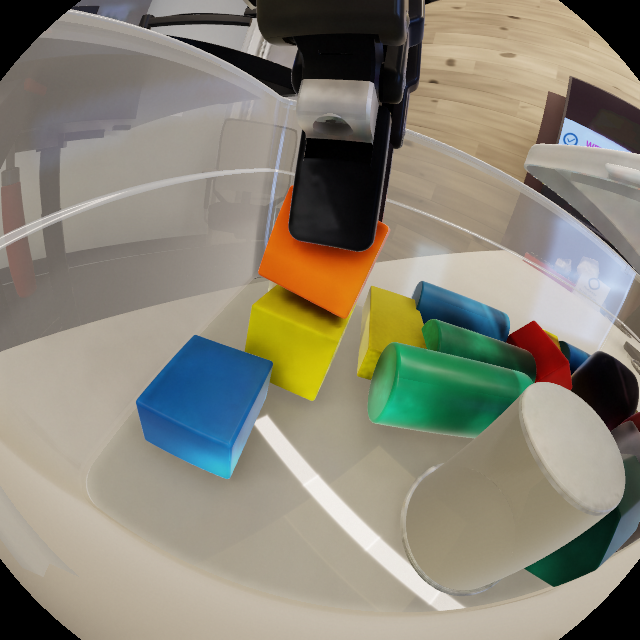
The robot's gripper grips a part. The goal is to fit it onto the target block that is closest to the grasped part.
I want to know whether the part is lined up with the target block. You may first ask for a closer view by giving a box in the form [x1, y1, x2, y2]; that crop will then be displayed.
[230, 200, 410, 380]
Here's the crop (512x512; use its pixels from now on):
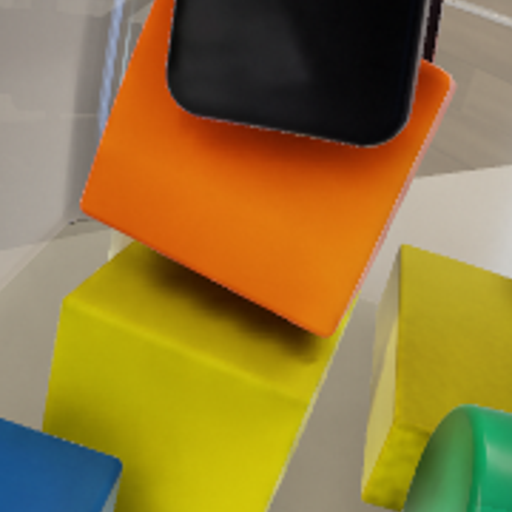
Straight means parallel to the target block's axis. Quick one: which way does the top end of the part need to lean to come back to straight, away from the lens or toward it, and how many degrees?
Toward the lens, 7°
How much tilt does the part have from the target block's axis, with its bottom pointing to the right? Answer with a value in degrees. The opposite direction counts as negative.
-9
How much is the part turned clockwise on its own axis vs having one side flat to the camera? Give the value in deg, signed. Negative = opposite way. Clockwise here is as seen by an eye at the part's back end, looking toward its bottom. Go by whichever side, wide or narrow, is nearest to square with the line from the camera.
+10
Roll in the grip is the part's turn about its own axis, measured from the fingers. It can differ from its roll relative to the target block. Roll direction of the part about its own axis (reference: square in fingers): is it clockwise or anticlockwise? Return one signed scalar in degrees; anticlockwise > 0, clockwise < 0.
0
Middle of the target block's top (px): [227, 286]
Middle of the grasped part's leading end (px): [237, 247]
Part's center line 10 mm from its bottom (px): [271, 171]
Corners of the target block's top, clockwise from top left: [57, 295], [167, 208], [365, 280], [310, 396]
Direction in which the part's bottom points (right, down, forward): [-0.40, 0.83, 0.40]
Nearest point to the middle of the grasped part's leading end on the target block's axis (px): [237, 247]
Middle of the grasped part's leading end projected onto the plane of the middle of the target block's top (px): [227, 286]
